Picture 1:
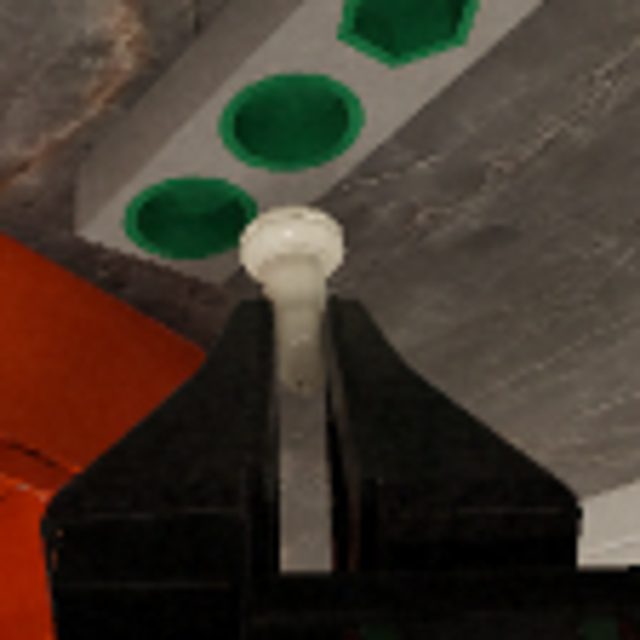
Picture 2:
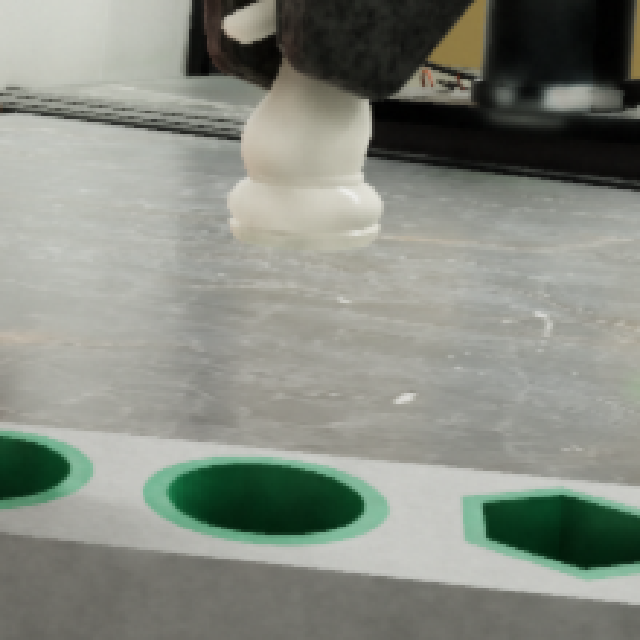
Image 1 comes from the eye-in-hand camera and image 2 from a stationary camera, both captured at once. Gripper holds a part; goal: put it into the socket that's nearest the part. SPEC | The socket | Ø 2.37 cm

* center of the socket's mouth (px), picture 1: [291, 124]
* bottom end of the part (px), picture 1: [290, 233]
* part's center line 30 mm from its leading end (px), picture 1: [304, 382]
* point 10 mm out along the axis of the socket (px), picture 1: [296, 162]
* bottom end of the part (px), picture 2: [303, 238]
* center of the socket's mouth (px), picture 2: [265, 497]
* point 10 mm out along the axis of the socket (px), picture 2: [270, 416]
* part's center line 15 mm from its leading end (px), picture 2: [308, 113]
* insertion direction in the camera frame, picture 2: [-0.06, 0.98, 0.17]
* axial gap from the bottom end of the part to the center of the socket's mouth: 3.07 cm
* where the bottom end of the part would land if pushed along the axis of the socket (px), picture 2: [286, 483]
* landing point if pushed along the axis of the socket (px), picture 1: [276, 108]
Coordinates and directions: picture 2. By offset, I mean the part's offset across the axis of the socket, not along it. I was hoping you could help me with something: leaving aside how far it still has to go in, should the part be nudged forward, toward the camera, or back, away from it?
forward
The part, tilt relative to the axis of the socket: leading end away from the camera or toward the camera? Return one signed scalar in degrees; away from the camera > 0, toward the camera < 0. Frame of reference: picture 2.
0
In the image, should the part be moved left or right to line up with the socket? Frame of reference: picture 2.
Left
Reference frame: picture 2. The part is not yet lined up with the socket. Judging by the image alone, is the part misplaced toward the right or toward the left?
Toward the right
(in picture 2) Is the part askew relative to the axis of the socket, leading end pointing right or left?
right
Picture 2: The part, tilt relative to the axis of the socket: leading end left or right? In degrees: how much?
right, 2 degrees
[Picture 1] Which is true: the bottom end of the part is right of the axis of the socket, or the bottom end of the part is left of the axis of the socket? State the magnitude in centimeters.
left, 0.27 cm
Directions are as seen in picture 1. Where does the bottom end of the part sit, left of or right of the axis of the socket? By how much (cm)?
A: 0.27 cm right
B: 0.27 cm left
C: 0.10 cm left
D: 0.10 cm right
B
